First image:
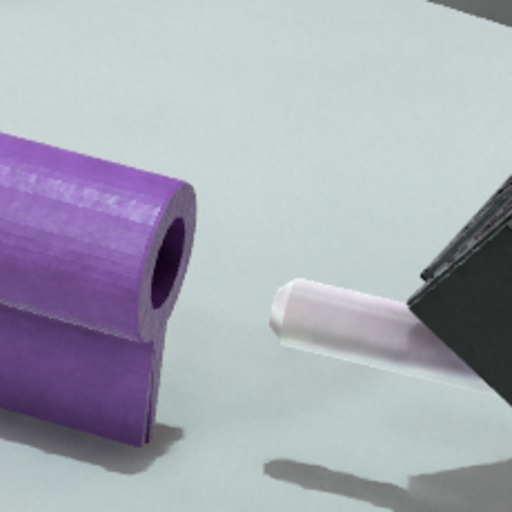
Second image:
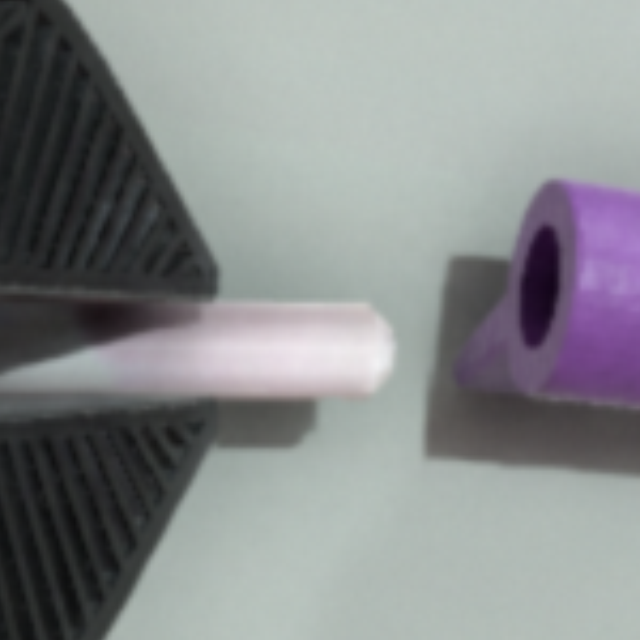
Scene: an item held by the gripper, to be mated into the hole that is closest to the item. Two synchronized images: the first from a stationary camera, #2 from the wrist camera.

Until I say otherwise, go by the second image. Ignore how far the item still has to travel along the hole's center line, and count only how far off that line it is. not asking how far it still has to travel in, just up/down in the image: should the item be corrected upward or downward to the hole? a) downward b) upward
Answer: b
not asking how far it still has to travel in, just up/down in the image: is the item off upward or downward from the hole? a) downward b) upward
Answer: a
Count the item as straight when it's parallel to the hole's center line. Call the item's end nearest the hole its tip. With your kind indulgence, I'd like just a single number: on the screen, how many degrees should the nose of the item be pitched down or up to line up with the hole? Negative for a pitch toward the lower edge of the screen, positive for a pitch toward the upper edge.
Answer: -6°
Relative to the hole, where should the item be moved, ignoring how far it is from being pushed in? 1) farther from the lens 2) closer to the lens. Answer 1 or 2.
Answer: 2
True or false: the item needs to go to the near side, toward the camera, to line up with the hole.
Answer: True
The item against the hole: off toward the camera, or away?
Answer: away
